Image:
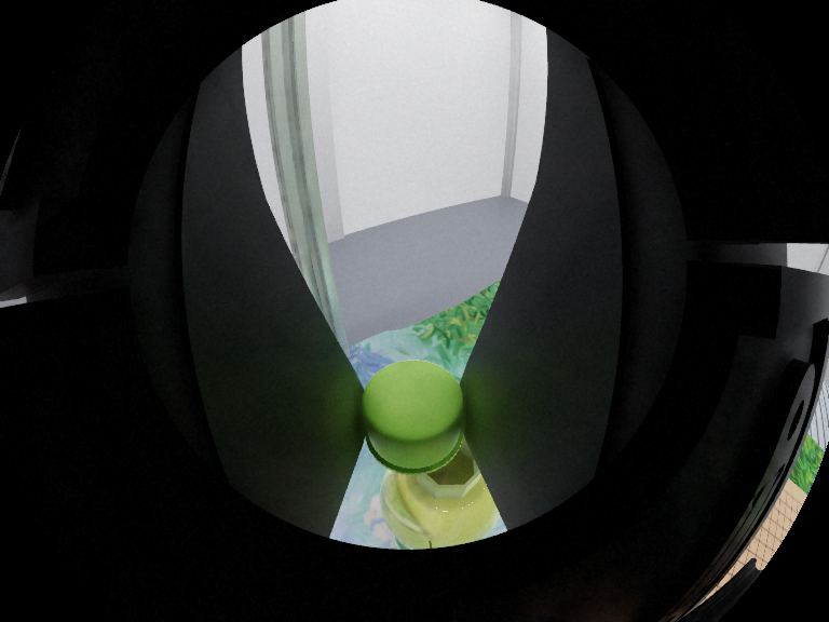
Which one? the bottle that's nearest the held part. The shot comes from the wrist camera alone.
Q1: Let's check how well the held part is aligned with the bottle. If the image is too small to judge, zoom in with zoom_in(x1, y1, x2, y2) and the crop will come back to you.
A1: zoom_in(300, 350, 520, 570)
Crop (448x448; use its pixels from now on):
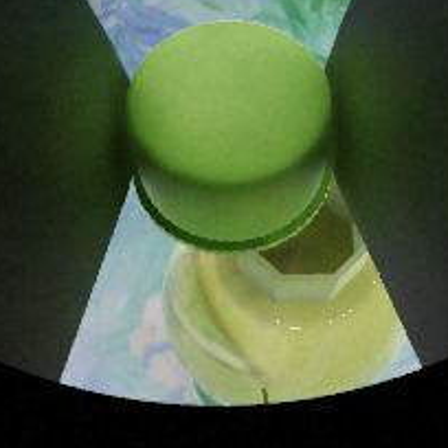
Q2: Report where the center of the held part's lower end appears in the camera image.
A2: (232, 163)
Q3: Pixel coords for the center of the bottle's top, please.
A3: (307, 218)
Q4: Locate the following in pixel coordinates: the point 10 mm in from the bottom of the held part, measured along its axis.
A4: (230, 130)
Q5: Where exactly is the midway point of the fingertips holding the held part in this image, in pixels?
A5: (221, 111)
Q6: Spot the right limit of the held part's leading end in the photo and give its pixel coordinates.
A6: (333, 170)
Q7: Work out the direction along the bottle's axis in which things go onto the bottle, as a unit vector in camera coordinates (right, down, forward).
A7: [0.01, 0.78, 0.63]
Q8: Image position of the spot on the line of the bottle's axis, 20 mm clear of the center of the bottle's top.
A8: (318, 169)
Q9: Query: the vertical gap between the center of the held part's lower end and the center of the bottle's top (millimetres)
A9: 16.3
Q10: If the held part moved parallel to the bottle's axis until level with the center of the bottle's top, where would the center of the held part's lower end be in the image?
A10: (233, 203)
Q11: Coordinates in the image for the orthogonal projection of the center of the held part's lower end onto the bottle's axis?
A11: (316, 180)
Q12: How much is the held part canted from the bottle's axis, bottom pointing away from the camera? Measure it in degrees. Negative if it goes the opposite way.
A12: -1
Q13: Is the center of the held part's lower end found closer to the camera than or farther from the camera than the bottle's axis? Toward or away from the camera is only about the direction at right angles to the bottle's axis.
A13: farther
